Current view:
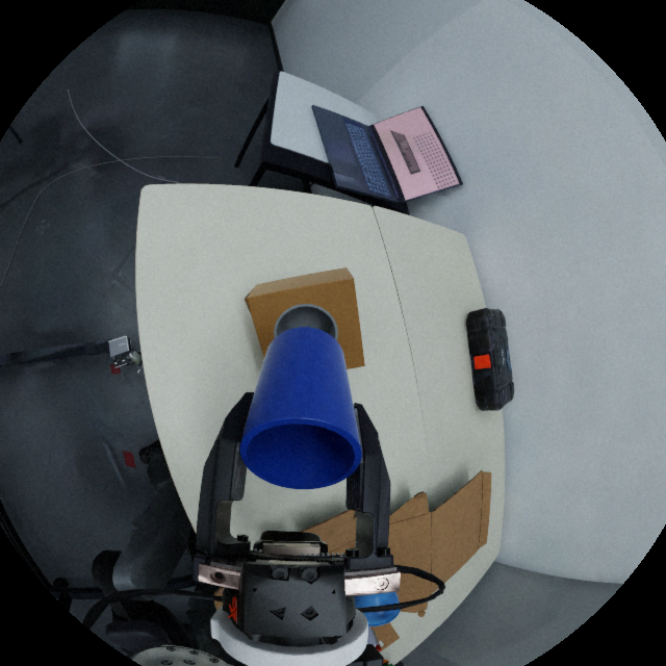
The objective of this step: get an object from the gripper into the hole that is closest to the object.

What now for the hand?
Swing the object's rear end 2° towards the camera, pivoting on its leading end. Shift the object 15.1 mm away from the camera. Then push it straight in.
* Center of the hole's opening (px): [305, 334]
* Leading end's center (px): [304, 362]
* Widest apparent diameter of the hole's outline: 59 px
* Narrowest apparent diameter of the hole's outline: 53 px
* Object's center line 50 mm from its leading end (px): [302, 419]
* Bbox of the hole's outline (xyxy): [276, 306, 335, 360]
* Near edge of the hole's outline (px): [307, 306]
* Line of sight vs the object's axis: 33°
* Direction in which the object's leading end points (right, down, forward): [-0.06, -0.45, 0.89]
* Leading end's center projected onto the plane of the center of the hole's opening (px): [306, 319]
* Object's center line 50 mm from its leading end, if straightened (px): [303, 417]
